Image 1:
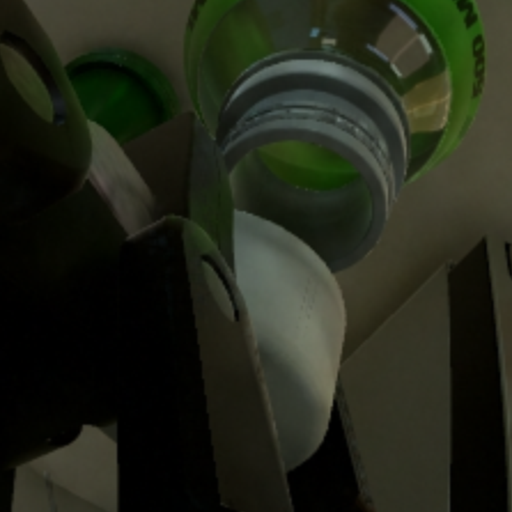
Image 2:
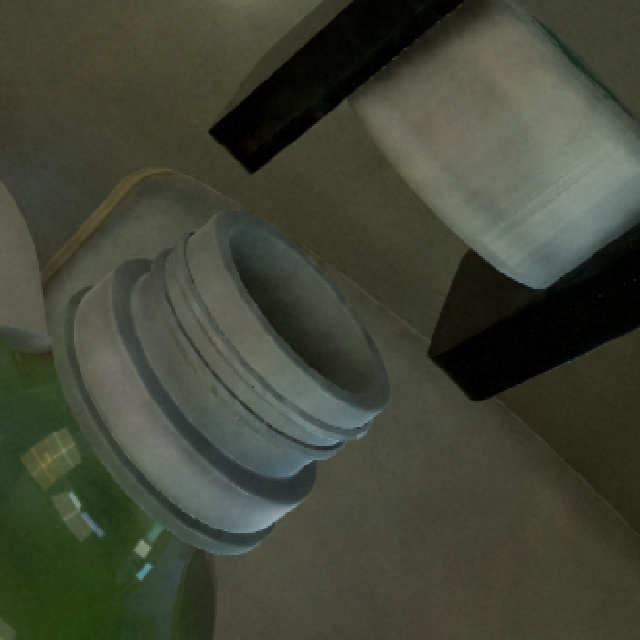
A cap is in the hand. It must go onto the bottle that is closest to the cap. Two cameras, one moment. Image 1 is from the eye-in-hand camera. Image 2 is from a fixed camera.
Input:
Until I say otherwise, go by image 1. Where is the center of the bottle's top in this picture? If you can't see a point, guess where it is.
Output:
(297, 208)
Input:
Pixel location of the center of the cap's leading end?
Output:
(226, 302)
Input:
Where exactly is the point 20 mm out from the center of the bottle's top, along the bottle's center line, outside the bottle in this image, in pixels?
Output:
(271, 302)
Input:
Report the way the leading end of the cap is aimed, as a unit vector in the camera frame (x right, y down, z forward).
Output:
[0.21, -0.63, 0.75]
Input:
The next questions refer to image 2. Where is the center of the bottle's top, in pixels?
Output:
(303, 304)
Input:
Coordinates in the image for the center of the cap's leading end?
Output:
(437, 175)
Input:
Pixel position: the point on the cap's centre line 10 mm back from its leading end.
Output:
(516, 111)
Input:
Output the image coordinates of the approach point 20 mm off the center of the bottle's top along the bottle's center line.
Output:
(456, 183)
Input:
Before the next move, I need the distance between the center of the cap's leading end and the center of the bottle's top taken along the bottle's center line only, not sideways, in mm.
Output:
18
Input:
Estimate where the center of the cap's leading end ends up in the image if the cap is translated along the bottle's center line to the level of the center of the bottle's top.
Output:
(309, 278)
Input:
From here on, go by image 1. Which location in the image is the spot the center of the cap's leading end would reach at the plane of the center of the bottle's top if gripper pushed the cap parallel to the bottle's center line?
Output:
(255, 221)
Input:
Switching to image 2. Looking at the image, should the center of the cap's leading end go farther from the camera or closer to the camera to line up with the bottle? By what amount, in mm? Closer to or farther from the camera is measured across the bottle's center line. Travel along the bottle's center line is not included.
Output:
7 mm closer
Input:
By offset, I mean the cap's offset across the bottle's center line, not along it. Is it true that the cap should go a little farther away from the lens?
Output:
No
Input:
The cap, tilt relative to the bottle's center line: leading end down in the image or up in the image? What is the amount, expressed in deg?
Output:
0°
